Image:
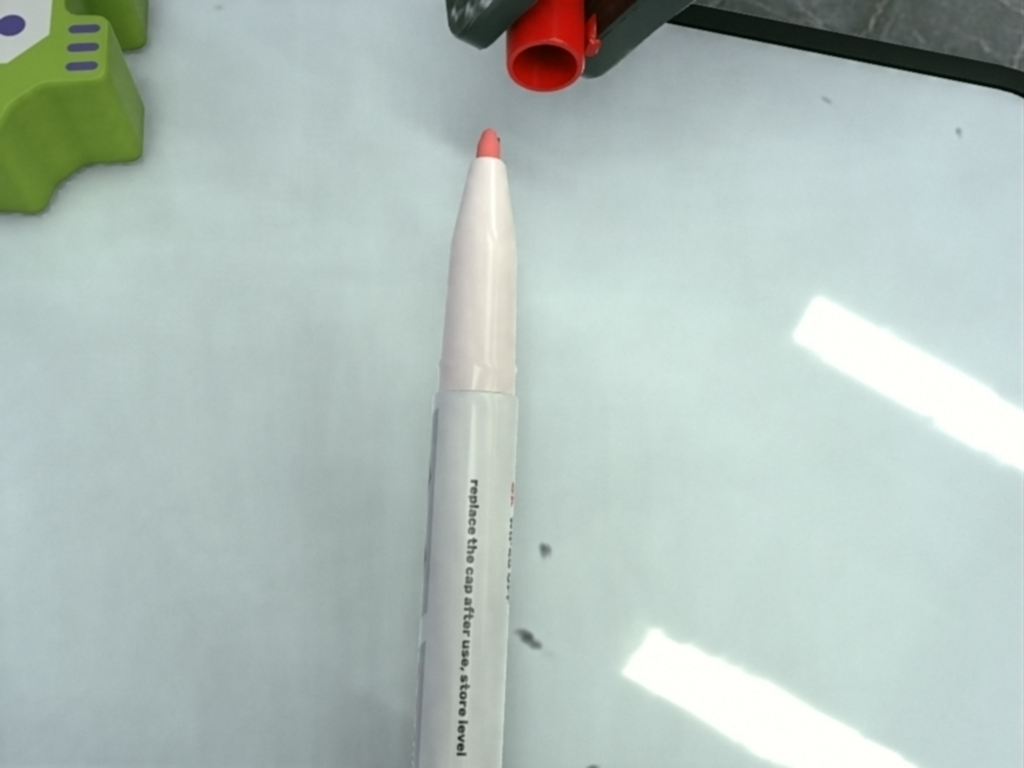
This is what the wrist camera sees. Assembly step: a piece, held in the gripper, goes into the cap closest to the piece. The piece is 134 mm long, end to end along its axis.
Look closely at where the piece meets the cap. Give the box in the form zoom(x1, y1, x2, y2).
zoom(290, 0, 750, 460)
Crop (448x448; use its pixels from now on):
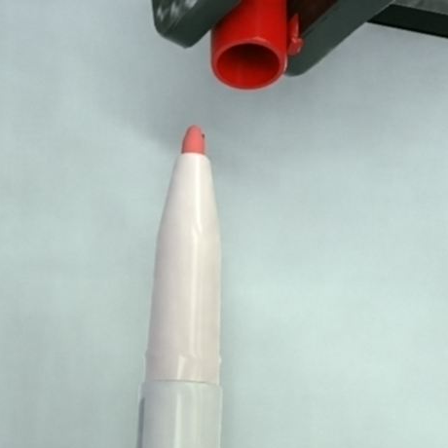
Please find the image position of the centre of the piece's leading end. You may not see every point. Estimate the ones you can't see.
(194, 126)
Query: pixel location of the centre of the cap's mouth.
(248, 65)
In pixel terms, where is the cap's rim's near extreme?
(249, 42)
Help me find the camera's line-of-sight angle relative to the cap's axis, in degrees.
49.4 degrees
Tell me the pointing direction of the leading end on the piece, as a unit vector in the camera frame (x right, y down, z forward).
[0.05, -0.99, 0.12]
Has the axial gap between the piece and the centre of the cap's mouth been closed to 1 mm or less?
No
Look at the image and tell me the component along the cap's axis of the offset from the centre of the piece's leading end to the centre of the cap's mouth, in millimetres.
15.3 mm
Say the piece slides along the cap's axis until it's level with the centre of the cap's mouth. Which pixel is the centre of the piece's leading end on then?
(197, 30)
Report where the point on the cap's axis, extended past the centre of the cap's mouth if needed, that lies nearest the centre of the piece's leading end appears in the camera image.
(248, 158)
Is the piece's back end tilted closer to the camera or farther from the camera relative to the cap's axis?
Farther
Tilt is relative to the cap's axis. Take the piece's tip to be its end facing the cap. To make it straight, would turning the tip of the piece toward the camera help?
No
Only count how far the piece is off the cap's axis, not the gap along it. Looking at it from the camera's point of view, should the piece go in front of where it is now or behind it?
behind
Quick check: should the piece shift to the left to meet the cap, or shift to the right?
It should shift to the right.
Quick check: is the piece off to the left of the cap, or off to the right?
It's off to the left.
